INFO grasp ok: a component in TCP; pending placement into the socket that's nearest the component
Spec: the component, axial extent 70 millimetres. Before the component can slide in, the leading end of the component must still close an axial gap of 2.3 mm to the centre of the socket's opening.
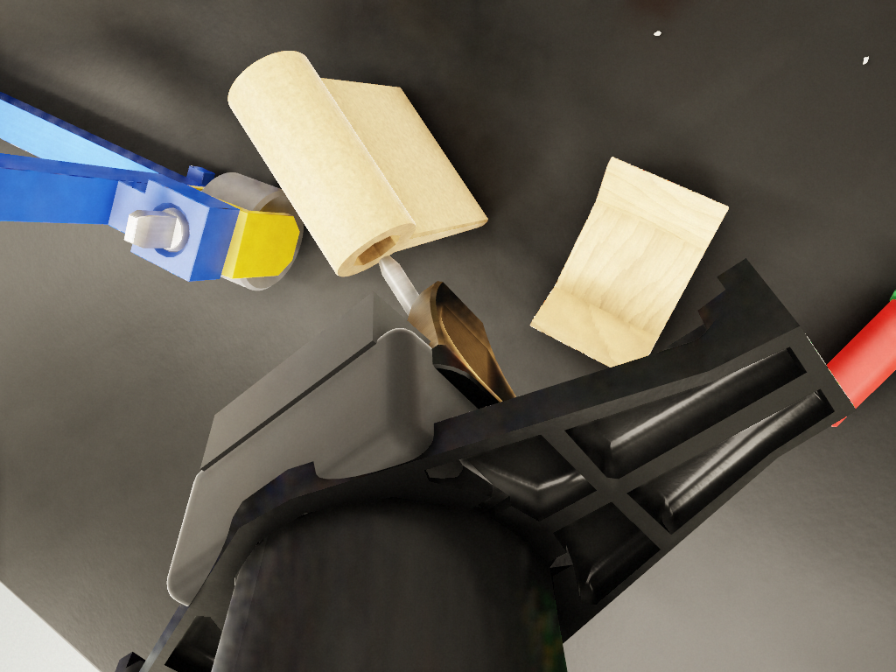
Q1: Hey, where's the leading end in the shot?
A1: (383, 258)
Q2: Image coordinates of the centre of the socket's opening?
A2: (377, 250)
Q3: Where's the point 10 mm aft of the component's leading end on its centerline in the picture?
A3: (401, 286)
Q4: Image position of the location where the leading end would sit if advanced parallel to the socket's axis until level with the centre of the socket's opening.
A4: (379, 252)
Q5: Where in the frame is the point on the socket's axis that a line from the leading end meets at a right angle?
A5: (381, 257)
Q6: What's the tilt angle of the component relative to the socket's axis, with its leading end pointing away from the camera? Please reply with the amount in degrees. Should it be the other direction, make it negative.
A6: 0.7
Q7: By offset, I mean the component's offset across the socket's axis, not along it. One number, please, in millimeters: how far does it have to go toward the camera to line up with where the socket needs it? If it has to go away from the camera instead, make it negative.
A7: +2.9 mm
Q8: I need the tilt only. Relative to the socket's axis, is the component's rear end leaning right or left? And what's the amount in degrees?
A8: left, 0.2°
